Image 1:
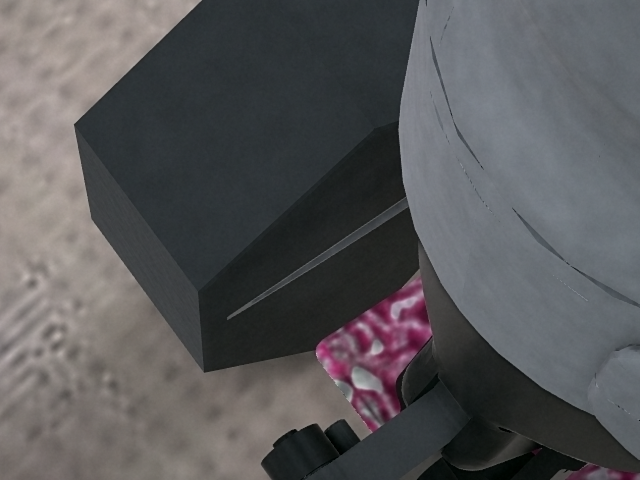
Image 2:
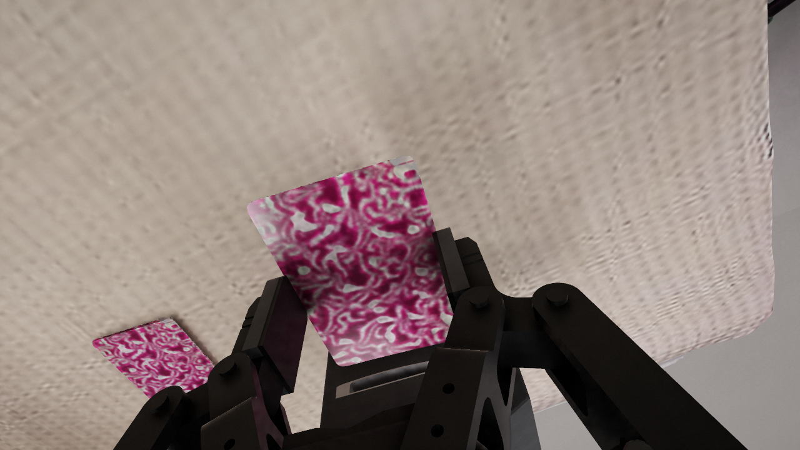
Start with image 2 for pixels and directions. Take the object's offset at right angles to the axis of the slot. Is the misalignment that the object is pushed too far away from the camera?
No

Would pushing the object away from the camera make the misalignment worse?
No

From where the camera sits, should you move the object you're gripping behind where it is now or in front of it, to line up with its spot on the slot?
Behind

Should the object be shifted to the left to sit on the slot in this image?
No

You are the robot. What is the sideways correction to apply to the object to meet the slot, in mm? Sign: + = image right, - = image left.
+1.9 mm

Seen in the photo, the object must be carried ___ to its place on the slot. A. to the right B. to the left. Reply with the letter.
A
